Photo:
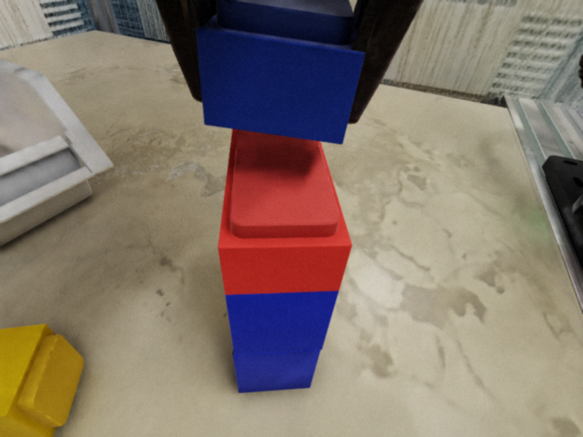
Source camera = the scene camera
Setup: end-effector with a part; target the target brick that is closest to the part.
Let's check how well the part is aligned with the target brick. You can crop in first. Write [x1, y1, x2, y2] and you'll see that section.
[80, 10, 400, 330]
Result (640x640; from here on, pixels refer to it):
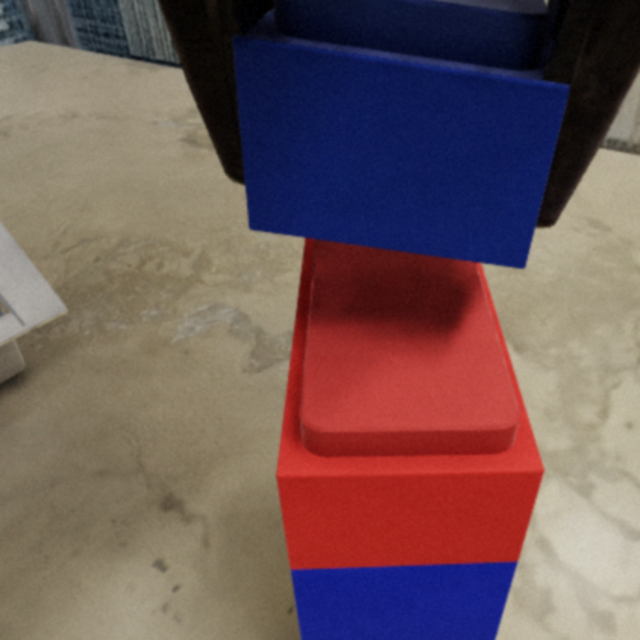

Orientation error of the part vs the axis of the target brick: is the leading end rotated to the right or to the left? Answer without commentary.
Left

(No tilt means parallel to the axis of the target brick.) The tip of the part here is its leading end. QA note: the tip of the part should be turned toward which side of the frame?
Right
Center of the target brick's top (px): (399,293)

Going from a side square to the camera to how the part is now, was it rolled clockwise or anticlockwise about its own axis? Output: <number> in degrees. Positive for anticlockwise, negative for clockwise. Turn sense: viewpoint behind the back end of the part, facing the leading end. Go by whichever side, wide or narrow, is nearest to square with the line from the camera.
-4

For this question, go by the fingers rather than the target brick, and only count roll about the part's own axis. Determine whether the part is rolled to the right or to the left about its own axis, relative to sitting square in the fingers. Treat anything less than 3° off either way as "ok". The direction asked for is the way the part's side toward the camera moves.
ok
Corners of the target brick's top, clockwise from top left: (317,207), (462,210), (527,427), (295,430)
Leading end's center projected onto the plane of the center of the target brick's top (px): (398,294)
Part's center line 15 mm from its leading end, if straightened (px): (407,67)
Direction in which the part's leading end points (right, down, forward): [-0.11, 0.73, 0.68]
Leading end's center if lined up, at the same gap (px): (403,192)

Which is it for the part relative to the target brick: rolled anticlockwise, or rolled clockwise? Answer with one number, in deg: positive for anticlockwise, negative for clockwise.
-10

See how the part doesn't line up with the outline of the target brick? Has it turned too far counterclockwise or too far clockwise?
clockwise
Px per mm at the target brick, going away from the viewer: 3.5
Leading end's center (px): (402,193)
